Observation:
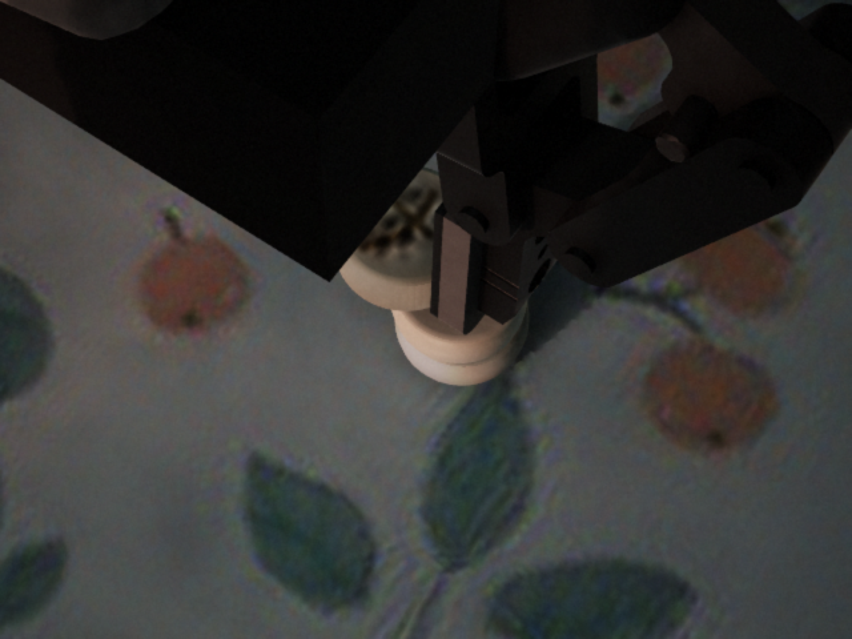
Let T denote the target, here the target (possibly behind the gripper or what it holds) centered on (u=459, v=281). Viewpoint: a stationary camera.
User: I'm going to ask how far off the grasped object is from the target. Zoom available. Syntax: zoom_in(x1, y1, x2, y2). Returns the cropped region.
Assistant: zoom_in(190, 60, 660, 530)
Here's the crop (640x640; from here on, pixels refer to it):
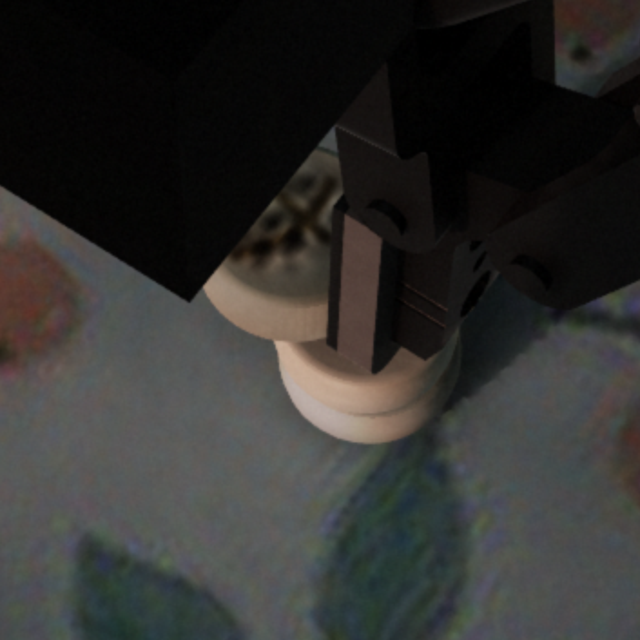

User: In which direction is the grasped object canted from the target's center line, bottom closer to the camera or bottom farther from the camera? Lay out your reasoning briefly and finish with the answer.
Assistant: Bottom at [292, 262]
10 mm back along its center line: [293, 221]
If it were straight, that would be at [292, 225]
The difference has a component of 3.6 px farther from the camera
At about 7.23 px/mm, that's 3.6 / 7.23 = 0.5 mm
Its rear end leans asin(0.5 / 10) = 3° that way, so its bottom points closer to the camera
So: closer

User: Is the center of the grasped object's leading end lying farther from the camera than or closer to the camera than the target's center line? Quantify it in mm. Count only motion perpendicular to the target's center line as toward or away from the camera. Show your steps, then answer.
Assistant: Bottom at [292, 262], target at [366, 302]
Gap along the axis ≈ 14.3 mm
Pushed straight on, it lands at [291, 311]
Its miss has a component of 12.4 px closer to the camera
Scale that way ≈ 6.88 px/mm
Offset = 12.4 / 6.88 = 1.8 mm
So: 1.8 mm closer
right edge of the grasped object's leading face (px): [387, 266]
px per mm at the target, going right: 7.6
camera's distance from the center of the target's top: 35.9 cm
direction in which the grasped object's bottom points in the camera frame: [-0.03, 0.47, 0.88]
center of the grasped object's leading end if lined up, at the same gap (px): [370, 252]
